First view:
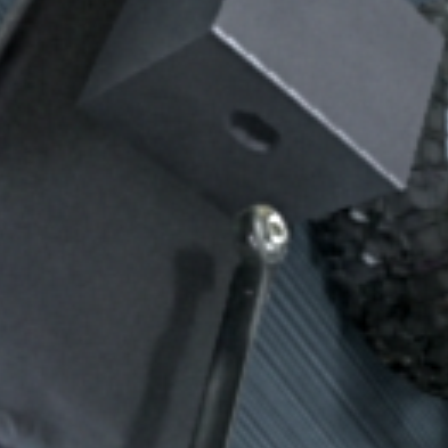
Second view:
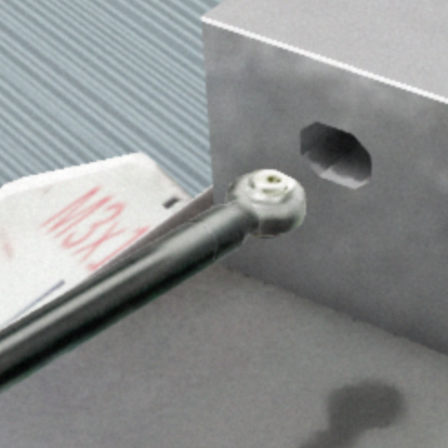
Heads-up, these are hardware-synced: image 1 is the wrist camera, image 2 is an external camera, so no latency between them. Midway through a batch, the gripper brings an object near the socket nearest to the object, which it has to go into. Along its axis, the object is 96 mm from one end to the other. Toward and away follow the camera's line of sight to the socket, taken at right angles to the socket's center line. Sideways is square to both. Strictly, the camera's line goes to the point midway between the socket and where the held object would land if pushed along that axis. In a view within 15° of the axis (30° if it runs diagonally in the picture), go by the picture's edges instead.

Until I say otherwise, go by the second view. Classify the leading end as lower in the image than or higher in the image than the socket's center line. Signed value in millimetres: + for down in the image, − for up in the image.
0
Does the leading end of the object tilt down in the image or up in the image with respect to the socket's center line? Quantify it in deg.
5 degrees down
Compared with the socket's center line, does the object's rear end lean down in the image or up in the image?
up
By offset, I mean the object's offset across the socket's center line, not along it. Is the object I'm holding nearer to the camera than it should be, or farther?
It's nearer than it should be.
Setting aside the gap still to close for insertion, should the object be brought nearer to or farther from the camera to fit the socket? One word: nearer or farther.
farther
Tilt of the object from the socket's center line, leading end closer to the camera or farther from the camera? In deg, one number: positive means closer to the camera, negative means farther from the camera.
-6
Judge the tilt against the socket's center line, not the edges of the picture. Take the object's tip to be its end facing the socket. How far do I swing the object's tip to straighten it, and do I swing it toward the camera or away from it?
6°, toward the camera
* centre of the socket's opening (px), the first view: (252,131)
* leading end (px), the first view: (265,212)
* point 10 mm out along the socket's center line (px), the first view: (235,177)
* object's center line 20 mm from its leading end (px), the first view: (241,313)
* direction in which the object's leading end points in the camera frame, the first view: [0.19, -0.85, 0.49]
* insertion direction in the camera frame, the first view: [0.29, -0.87, 0.39]
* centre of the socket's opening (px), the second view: (335,155)
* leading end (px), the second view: (289,189)
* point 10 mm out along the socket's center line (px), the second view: (289,191)
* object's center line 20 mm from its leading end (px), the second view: (187,251)
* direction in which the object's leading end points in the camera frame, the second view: [0.55, -0.30, 0.78]
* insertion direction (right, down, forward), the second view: [0.56, -0.42, 0.71]
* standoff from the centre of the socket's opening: 16 mm
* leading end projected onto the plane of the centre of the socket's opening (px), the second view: (362,130)
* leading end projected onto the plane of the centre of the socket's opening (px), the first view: (290,137)
